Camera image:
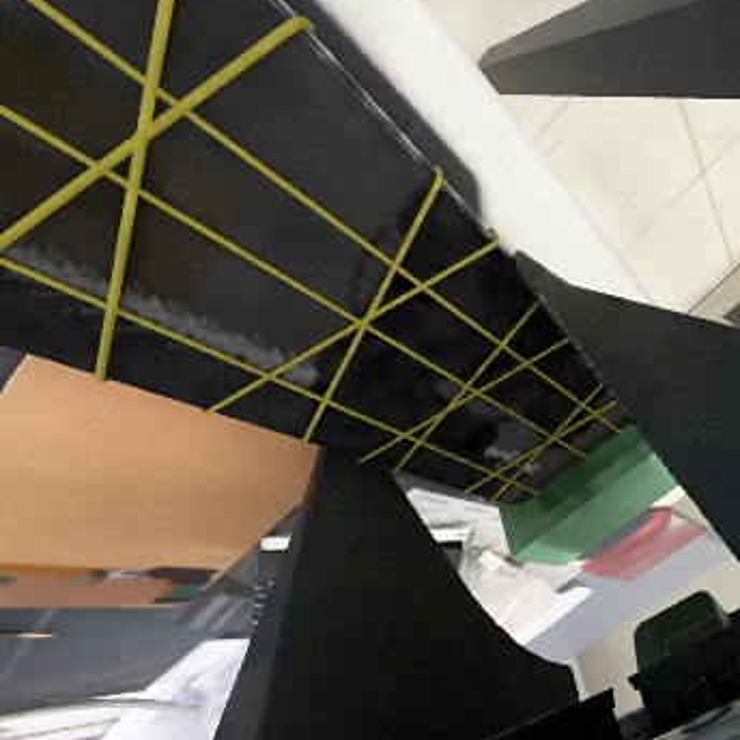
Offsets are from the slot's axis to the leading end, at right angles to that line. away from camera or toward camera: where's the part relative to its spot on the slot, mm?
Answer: away from camera, 6.4 mm
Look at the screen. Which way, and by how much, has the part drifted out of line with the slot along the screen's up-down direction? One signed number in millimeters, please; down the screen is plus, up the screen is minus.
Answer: +4.9 mm
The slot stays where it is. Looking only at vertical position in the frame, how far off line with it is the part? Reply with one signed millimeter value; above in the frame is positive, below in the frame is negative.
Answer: -4.9 mm
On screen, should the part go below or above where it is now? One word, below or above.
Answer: above
